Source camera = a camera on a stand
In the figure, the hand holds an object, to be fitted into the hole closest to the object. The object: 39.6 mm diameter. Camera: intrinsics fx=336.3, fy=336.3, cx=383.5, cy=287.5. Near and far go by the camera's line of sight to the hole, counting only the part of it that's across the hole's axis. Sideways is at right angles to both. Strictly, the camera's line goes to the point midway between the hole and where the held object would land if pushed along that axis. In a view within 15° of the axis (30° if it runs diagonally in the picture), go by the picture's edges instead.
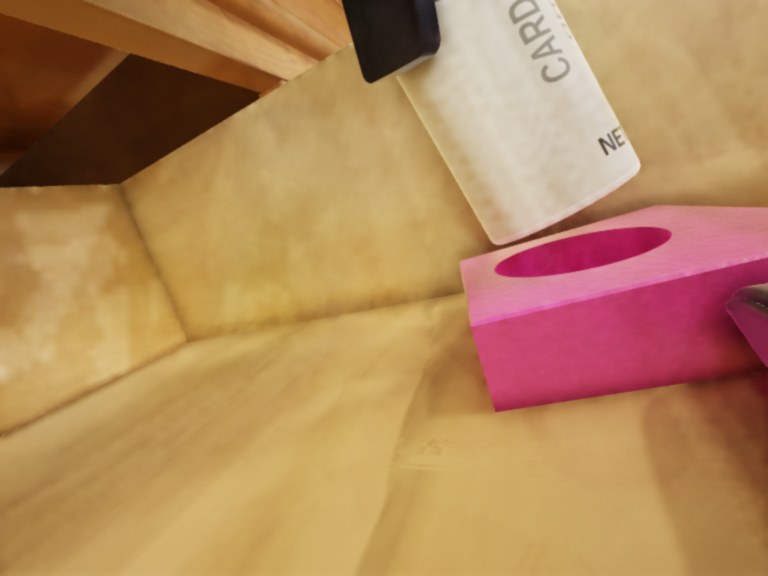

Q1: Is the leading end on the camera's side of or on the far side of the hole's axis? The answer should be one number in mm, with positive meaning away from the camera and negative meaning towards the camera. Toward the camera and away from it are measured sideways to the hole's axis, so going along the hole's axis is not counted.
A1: -3.2
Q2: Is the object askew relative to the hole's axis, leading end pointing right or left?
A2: Right
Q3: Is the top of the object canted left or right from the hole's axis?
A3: Left
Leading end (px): (559, 209)
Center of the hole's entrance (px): (572, 251)
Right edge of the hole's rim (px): (668, 230)
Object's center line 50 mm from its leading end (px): (469, 48)
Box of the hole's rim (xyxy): [494, 227, 671, 277]
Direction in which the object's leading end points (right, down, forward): [0.52, 0.85, 0.07]
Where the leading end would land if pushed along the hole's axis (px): (569, 254)
